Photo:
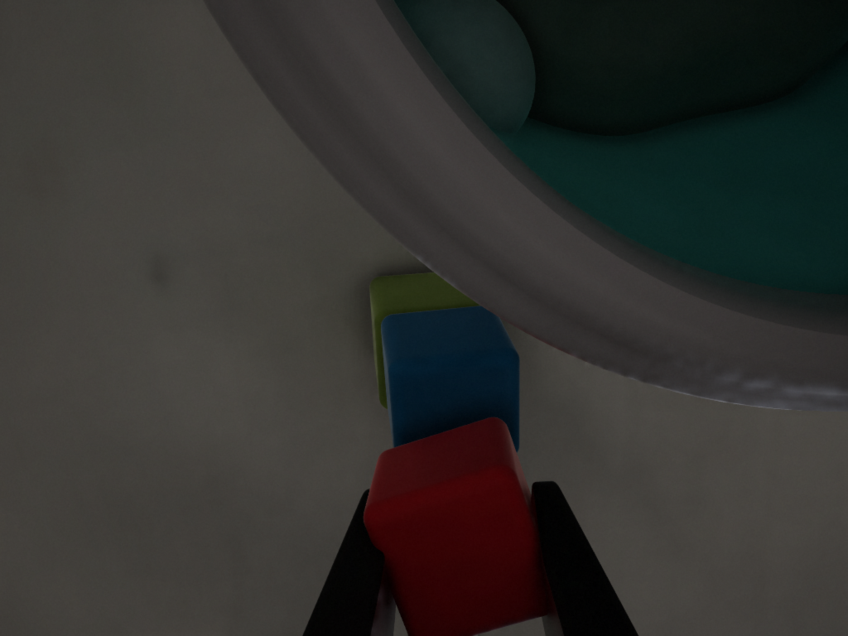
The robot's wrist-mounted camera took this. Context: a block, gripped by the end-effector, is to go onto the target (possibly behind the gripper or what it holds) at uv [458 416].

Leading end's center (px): (460, 492)
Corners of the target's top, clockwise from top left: (391, 368), (520, 356), (519, 460), (398, 473)
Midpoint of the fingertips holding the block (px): (448, 498)
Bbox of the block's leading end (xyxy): [376, 411, 543, 569]
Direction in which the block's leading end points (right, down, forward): [0.04, -0.21, 0.98]
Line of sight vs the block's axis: 25 degrees
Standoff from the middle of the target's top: 14 mm
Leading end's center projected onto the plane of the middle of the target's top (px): (449, 450)
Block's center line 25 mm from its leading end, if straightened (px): (486, 590)
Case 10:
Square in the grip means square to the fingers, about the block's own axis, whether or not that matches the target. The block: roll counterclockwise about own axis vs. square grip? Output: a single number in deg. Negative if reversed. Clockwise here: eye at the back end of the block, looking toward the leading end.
+15
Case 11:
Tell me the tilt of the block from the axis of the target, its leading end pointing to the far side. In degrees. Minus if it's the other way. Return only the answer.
+14
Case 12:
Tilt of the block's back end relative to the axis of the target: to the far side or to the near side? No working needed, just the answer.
Near side
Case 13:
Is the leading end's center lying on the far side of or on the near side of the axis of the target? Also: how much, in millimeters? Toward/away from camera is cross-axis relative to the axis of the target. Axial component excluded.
Far side, 7 mm
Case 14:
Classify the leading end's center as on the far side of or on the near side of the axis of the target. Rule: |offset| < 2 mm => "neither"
Far side
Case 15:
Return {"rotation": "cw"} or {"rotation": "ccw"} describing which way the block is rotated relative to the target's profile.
{"rotation": "ccw"}
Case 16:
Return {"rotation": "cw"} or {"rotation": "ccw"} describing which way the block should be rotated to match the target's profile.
{"rotation": "cw"}
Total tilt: 15 degrees
